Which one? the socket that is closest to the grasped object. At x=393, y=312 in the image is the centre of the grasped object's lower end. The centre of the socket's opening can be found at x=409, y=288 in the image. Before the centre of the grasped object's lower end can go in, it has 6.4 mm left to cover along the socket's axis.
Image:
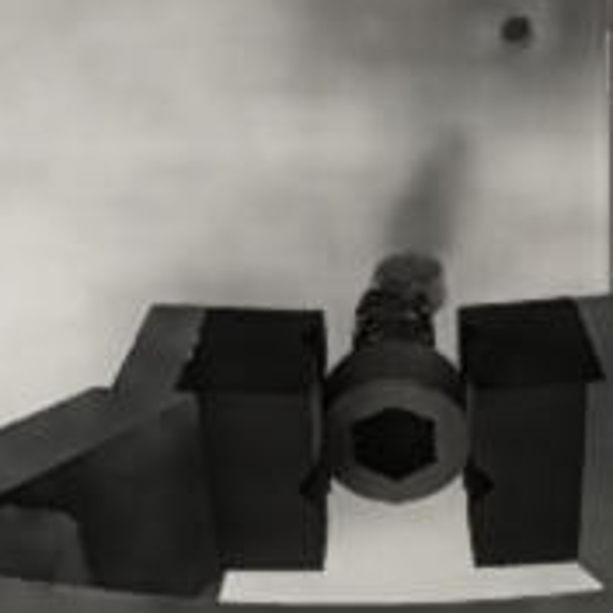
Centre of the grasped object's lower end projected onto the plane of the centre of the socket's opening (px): x=394, y=287
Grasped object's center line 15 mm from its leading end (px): x=394, y=373
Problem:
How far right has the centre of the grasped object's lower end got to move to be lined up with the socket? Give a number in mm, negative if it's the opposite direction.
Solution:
1.7
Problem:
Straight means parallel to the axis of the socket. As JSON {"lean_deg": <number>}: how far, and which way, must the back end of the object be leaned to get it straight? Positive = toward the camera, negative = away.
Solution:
{"lean_deg": -4}
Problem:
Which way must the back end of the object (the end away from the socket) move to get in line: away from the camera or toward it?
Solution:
Away from the camera
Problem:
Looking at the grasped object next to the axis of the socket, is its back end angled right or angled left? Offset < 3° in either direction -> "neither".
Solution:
neither
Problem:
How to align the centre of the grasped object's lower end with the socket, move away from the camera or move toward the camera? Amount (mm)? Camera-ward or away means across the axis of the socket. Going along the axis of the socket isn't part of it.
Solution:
0.1 mm away
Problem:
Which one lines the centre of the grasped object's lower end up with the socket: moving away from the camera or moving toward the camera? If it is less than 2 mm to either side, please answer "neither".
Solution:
neither
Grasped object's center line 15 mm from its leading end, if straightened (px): x=393, y=383
